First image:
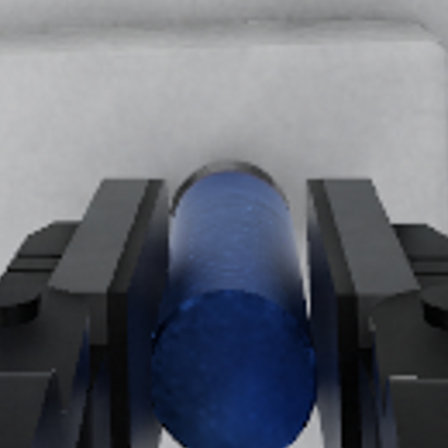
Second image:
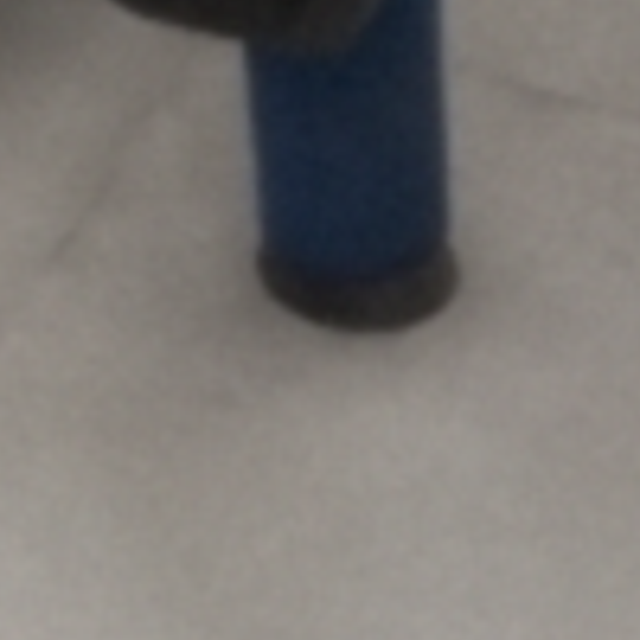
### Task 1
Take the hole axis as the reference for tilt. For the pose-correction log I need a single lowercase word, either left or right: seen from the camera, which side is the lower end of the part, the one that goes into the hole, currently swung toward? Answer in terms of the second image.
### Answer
right
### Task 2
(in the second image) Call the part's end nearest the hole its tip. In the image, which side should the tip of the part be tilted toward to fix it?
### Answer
Left
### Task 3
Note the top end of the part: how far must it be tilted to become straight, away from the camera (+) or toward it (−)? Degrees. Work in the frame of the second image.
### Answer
6°
